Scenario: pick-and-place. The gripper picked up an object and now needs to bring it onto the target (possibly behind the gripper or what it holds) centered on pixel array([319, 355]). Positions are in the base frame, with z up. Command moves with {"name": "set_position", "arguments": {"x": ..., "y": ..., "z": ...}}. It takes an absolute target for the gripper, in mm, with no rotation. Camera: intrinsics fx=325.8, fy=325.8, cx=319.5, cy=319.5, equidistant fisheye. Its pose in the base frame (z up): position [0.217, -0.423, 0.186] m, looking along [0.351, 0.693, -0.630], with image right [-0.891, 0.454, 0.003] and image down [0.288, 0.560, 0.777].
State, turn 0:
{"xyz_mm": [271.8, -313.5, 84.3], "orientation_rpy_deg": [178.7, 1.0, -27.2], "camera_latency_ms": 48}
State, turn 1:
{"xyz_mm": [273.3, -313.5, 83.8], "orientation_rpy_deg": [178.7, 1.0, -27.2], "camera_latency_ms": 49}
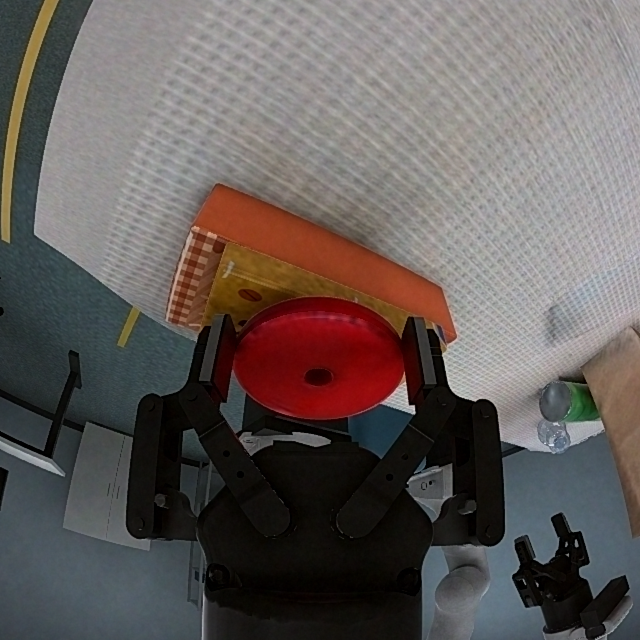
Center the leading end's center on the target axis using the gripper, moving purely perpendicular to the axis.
{"name": "set_position", "arguments": {"x": 281.0, "y": -297.0, "z": 83.8}}
